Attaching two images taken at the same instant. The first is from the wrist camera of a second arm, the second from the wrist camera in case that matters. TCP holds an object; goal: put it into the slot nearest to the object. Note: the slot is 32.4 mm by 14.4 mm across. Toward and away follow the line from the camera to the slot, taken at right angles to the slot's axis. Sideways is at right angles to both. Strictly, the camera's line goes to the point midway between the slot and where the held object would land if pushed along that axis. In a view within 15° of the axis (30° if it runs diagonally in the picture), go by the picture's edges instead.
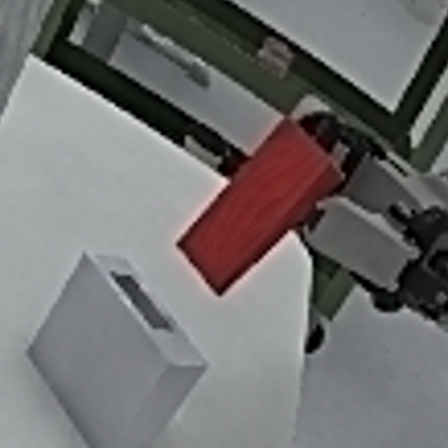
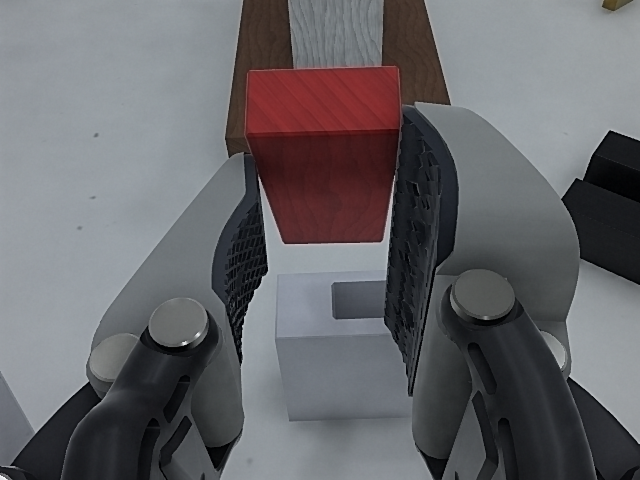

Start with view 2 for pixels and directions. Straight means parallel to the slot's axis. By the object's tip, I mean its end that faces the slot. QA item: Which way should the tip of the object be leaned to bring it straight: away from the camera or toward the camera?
The tip should be leaned 21° toward the camera.
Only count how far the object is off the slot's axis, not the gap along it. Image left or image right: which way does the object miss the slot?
Image left
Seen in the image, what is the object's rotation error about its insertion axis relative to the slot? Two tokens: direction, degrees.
clockwise 2
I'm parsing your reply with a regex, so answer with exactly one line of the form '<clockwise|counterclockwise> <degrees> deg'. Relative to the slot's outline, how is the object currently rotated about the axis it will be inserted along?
clockwise 2 deg
